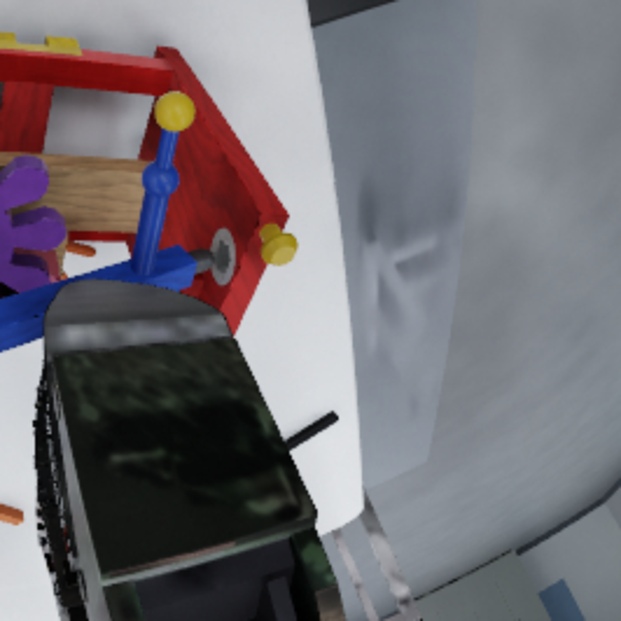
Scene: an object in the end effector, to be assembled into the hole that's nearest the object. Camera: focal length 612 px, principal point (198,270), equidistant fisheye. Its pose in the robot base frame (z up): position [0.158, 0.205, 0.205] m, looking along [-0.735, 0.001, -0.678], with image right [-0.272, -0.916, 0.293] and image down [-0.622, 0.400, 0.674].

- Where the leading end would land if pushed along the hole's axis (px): (223,257)
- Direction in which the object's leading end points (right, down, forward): [0.78, -0.26, 0.57]
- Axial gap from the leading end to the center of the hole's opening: 3.9 mm
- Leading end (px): (210,257)

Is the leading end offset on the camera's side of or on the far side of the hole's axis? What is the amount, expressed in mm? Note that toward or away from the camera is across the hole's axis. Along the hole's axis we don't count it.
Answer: Camera's side, 0.2 mm

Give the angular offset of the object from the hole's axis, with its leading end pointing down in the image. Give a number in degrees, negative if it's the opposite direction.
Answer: -15
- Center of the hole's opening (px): (223,256)

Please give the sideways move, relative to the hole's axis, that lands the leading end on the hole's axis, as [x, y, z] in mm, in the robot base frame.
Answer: [-0.1, 0.0, -0.3]

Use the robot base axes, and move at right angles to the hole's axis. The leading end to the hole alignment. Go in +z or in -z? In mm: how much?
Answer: -z, 0.3 mm
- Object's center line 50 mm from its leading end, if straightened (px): (15,254)
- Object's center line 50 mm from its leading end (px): (33,314)
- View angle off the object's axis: 54°
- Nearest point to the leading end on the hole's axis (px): (209,256)

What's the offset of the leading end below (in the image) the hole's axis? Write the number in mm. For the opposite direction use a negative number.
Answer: 0.1

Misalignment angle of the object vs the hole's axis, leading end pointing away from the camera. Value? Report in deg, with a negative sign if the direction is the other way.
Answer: 12

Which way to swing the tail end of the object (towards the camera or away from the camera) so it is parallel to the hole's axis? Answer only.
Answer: Away
